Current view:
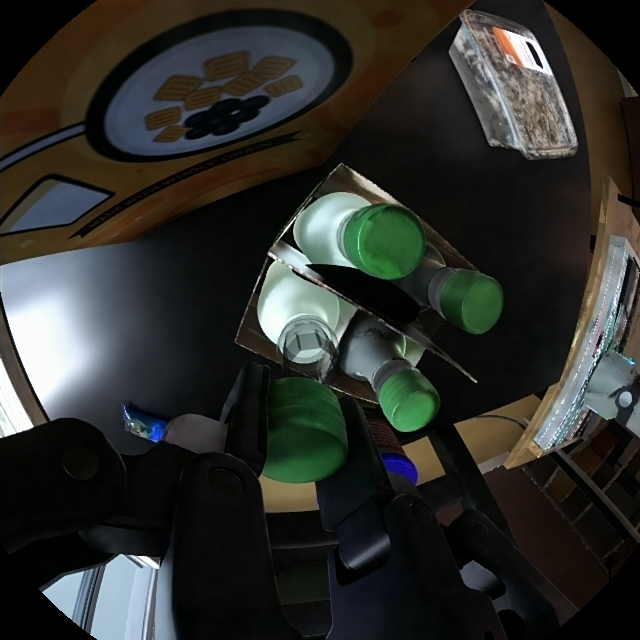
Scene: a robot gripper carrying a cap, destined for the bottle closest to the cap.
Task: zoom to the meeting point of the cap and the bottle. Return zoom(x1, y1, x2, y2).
zoom(210, 310, 380, 480)
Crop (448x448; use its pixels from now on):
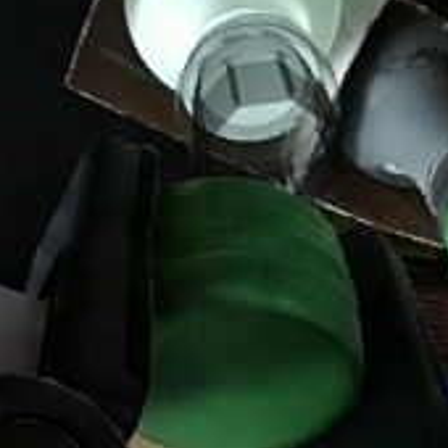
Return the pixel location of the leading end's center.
(224, 264)
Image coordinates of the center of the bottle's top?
(271, 159)
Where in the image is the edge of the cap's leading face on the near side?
(203, 170)
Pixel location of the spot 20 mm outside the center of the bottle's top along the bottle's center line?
(294, 251)
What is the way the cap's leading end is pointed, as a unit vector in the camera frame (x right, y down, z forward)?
[-0.11, -0.41, 0.90]
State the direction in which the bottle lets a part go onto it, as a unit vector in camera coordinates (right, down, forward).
[-0.15, -0.34, 0.93]
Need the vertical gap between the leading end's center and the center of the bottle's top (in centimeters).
2.11
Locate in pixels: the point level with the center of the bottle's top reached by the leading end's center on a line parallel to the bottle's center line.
(213, 165)
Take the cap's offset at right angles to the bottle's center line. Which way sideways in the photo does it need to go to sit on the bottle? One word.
right
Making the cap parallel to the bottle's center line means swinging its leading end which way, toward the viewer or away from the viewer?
away
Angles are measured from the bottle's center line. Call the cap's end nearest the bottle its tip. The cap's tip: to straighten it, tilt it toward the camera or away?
Away, by 4°.
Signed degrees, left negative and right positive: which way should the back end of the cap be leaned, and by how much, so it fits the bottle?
+3°
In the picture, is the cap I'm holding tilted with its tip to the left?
No
